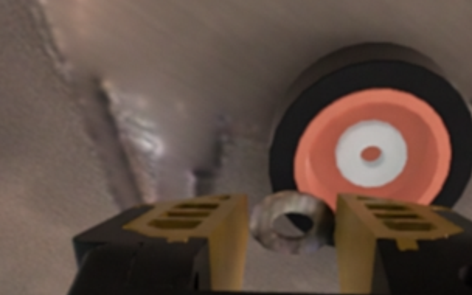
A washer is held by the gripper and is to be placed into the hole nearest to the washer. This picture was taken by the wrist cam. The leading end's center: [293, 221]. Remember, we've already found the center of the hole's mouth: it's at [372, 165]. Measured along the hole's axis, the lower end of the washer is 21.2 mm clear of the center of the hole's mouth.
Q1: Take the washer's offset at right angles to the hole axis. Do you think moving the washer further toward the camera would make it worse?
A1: No
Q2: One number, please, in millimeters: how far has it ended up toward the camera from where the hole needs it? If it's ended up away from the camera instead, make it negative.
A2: -4.5 mm
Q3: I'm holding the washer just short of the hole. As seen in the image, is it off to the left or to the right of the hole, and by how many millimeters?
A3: To the left, 26.6 mm
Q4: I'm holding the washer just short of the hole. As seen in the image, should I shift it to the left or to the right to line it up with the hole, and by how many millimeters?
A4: To the right, 26.6 mm
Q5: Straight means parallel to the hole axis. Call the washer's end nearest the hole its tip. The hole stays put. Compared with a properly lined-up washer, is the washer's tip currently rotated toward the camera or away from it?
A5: The tip is rotated 12.0° toward the camera.
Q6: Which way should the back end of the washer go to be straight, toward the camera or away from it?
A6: Toward the camera, by 12.0°.
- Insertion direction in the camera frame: [0.03, -0.47, 0.88]
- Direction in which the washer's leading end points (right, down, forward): [0.03, -0.65, 0.76]
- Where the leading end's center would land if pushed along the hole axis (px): [293, 185]
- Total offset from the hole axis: 27.0 mm
